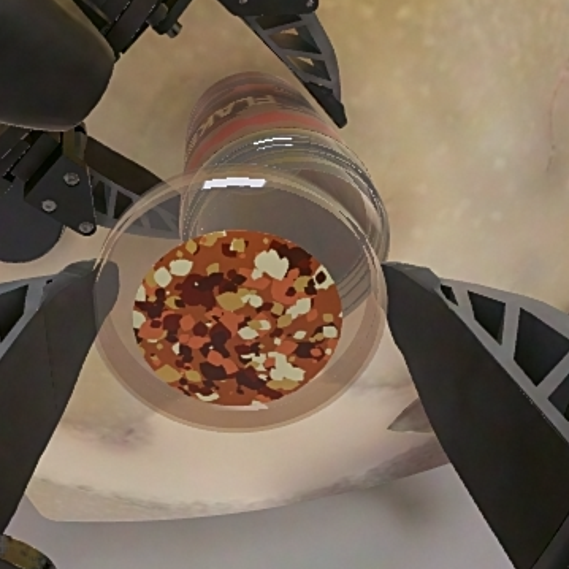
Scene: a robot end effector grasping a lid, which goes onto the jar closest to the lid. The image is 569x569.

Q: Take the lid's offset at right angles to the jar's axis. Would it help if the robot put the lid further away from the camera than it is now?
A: Yes
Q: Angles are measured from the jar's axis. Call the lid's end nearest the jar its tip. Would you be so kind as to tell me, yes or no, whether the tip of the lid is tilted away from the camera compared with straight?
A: Yes
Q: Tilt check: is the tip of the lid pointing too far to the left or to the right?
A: right
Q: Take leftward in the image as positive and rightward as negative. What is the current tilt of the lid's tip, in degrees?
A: -2°
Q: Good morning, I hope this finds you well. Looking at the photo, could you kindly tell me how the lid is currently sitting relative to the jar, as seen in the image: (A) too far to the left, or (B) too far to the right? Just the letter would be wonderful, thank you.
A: A
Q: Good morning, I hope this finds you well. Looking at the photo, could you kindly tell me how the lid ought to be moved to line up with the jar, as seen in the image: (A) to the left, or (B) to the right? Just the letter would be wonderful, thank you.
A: B
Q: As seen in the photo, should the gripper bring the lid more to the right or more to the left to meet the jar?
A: It should bring it more to the right.
